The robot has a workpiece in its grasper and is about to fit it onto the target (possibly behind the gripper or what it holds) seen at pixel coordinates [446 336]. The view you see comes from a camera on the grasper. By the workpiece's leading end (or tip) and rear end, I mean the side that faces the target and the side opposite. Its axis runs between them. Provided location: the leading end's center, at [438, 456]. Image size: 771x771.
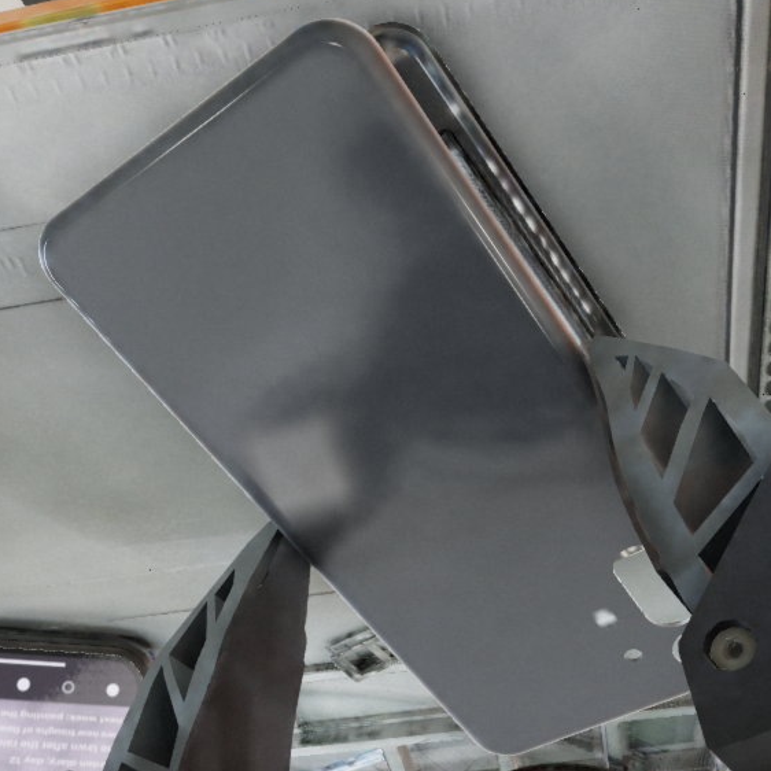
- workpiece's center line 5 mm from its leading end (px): [436, 470]
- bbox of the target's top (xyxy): [247, 140, 625, 483]
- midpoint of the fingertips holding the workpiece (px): [438, 446]
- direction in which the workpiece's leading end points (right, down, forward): [0.08, -0.47, 0.88]
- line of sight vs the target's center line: 34 degrees
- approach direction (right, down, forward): [-0.01, -0.58, 0.82]

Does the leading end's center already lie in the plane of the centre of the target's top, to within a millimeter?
no
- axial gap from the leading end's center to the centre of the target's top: 34.3 mm
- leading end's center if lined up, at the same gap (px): [450, 429]
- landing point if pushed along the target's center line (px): [435, 361]

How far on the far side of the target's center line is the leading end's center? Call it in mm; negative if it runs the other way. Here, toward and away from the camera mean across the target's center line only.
7.4

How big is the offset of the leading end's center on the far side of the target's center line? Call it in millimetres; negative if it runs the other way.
7.4

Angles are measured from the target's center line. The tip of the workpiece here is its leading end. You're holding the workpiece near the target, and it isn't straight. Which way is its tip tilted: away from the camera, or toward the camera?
away

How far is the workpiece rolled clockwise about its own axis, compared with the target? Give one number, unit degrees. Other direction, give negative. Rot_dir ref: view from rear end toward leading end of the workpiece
0

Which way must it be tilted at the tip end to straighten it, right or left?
left

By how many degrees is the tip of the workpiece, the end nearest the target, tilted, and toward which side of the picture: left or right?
5° to the right
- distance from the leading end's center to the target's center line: 7.9 mm
